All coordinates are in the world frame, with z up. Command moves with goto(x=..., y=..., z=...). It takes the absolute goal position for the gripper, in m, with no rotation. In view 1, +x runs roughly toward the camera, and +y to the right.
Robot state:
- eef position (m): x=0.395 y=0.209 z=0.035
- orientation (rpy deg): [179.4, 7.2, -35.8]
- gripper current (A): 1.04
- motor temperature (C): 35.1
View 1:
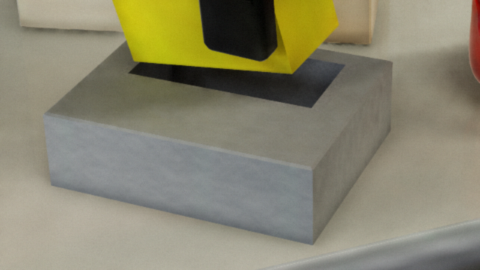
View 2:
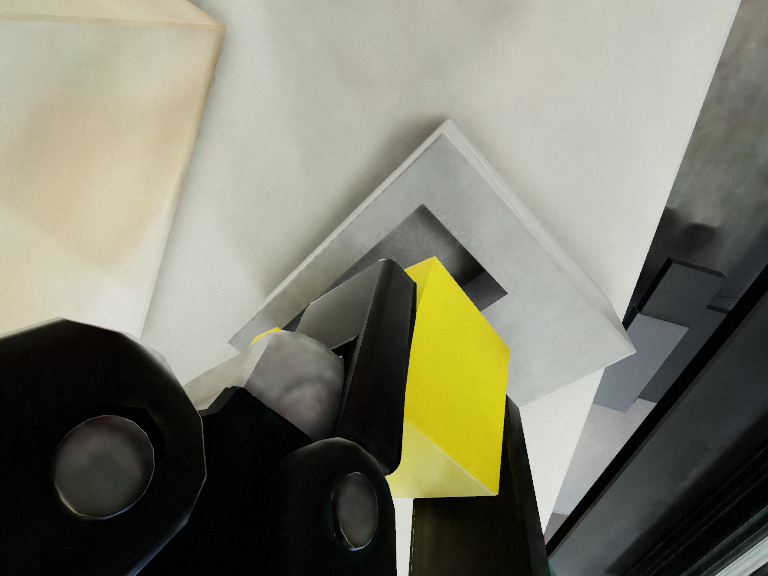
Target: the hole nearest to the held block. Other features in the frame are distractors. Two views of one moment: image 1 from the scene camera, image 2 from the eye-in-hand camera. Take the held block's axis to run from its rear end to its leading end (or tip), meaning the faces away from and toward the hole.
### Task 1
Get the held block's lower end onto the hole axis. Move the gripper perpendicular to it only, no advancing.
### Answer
goto(x=0.395, y=0.209, z=0.035)
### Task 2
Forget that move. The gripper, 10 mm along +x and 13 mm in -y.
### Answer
goto(x=0.405, y=0.196, z=0.035)
